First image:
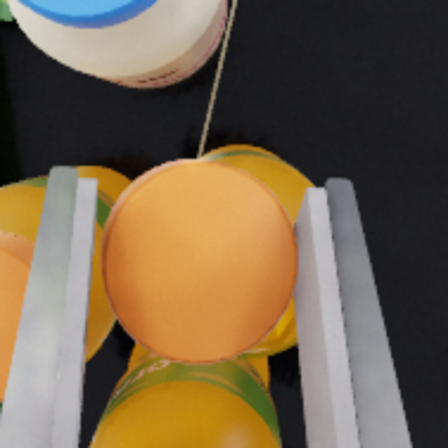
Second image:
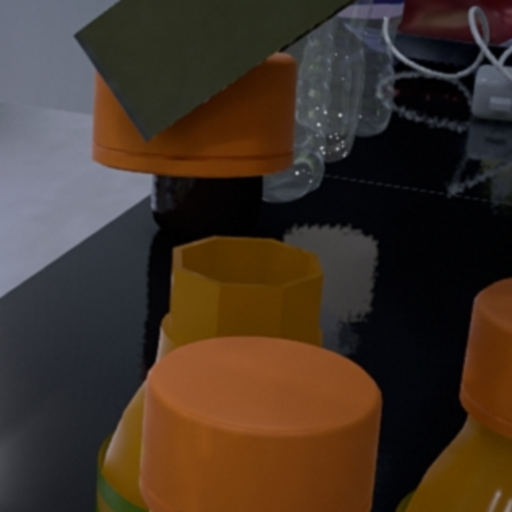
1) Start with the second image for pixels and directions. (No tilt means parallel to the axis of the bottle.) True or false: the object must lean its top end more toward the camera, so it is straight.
True
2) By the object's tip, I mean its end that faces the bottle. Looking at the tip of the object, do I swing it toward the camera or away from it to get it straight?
Away
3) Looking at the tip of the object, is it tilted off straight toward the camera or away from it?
Toward
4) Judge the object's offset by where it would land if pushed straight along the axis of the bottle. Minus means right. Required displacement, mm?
-10.2 mm
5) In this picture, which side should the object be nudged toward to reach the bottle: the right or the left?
It should be nudged toward the right.
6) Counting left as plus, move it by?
-10.2 mm
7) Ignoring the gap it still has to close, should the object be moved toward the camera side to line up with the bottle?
No
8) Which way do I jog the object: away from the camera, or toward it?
away
